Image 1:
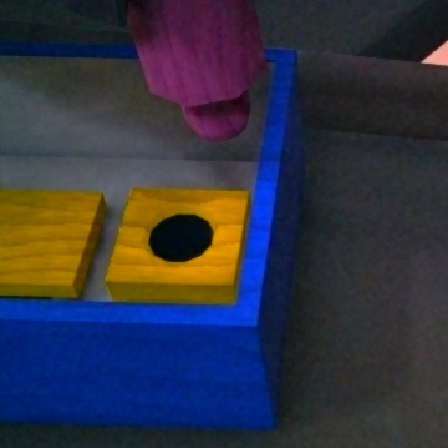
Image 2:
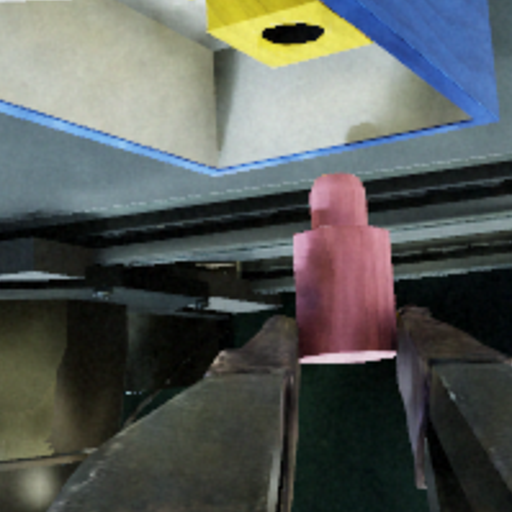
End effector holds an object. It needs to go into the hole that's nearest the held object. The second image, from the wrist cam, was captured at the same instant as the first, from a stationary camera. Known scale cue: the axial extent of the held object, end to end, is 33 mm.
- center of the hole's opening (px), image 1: [180, 233]
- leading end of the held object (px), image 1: [222, 125]
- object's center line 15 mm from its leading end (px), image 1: [201, 45]
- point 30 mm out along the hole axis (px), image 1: [147, 102]
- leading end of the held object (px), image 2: [336, 178]
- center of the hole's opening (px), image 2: [293, 38]
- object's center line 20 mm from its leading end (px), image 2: [343, 285]
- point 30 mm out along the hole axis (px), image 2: [304, 201]
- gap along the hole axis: 24 mm
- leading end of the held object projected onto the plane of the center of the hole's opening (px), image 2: [327, 53]
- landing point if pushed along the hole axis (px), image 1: [239, 228]

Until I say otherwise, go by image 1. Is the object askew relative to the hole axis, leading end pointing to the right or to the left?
right

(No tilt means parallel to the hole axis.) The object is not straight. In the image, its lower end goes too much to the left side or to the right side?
right

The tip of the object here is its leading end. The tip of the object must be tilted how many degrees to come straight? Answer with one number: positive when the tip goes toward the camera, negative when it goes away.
-3°
